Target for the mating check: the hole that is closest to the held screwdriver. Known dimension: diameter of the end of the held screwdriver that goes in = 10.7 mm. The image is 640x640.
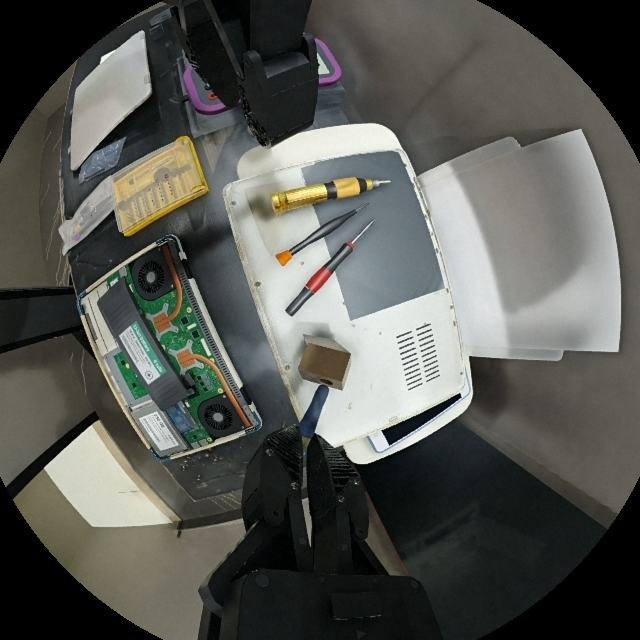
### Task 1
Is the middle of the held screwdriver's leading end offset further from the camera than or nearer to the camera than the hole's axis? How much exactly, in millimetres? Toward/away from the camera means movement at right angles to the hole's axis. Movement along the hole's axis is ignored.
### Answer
Hard to tell from this view: somewhere between 12.0 mm nearer and 0.0 mm. A closer look or another angle would help.
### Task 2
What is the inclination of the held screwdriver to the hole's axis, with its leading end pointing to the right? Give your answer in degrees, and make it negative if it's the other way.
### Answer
3
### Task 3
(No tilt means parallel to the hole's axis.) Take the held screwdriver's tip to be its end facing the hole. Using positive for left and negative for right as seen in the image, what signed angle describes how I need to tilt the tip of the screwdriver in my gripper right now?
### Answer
3°
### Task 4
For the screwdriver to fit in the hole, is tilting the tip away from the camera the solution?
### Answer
Yes
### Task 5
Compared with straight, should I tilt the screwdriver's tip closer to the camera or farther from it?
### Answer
Farther from the camera.
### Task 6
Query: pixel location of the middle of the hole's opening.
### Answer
[326, 381]
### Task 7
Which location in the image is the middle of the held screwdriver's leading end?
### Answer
[325, 385]
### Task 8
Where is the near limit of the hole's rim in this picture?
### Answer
[326, 379]
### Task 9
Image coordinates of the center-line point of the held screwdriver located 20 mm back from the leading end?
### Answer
[315, 408]
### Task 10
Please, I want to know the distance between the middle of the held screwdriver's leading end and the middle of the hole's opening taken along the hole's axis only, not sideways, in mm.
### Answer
5.7
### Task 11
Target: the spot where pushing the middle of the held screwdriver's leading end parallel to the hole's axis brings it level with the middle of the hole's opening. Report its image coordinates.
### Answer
[327, 379]
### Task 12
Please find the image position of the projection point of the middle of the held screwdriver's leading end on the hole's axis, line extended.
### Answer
[324, 387]
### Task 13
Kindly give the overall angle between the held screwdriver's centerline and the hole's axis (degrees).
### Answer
10
